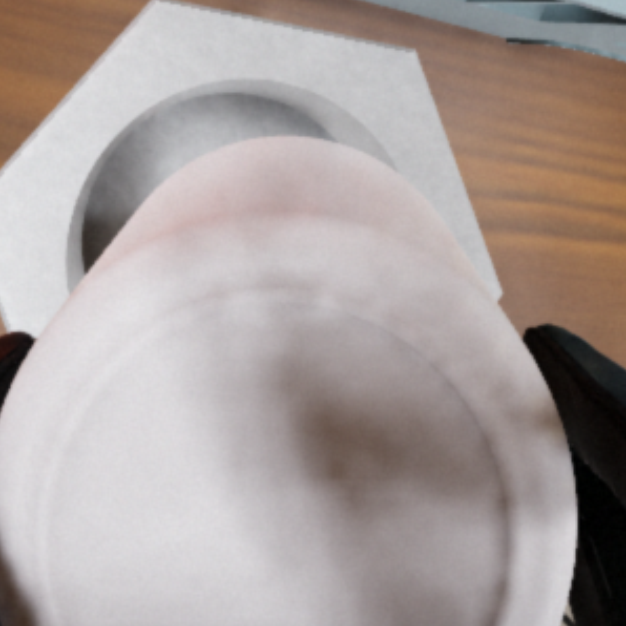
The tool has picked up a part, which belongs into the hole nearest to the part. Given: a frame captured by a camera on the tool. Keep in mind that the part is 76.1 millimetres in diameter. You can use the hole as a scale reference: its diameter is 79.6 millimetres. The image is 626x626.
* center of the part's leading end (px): (286, 322)
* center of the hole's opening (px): (249, 255)
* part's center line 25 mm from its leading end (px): (285, 355)
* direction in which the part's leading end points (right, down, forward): [0.01, 0.05, 1.00]
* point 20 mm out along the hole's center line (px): (262, 268)
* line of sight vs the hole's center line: 10 degrees

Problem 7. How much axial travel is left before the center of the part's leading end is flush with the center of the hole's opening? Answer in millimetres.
Unclear when looking along the axis: roughly 1 to 19 mm. A side view would help.
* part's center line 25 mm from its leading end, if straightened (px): (312, 354)
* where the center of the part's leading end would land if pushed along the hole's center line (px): (273, 307)

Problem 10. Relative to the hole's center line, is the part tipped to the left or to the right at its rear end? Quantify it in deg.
11 degrees left

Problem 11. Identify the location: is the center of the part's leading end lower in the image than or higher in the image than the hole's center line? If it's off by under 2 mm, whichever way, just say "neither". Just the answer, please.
lower
